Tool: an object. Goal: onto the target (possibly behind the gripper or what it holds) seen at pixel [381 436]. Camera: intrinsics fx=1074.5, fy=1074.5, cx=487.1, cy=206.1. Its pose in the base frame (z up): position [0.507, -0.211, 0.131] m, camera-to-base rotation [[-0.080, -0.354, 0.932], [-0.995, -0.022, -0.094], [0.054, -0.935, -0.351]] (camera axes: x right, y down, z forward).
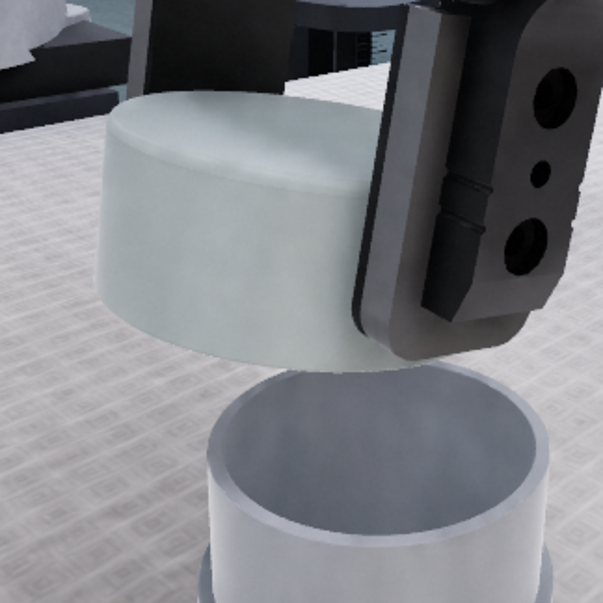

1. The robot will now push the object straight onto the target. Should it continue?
Not yet. Tilt the object's rear end 7.1° left and 5.6° closer to the camera, pivoting on its leading end. Move the object 11.2 mm right and 9.5 mm closer to the camera. Then slide it straight on.
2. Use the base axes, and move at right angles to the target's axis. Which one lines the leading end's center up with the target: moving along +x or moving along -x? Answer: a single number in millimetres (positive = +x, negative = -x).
-9.0
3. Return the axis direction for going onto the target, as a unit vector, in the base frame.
[0.00, 0.00, -1.00]
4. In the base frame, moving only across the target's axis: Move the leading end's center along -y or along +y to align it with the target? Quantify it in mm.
-y, 11.7 mm
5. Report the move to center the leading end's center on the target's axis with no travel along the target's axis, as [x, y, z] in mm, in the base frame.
[-9.0, -11.7, 0.0]
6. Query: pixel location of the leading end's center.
[297, 292]
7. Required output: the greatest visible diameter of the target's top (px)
341 px
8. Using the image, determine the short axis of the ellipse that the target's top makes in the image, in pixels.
188 px
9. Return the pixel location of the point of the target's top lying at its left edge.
[206, 439]
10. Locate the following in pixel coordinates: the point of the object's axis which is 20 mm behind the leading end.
[316, 148]
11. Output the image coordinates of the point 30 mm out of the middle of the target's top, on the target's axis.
[386, 226]
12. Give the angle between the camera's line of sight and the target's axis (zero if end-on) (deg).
57.2°
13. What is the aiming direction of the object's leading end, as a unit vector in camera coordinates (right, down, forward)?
[-0.16, 0.96, 0.24]
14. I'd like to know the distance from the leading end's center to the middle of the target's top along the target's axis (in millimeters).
16.5 mm
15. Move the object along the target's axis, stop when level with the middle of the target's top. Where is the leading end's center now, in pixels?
[298, 400]
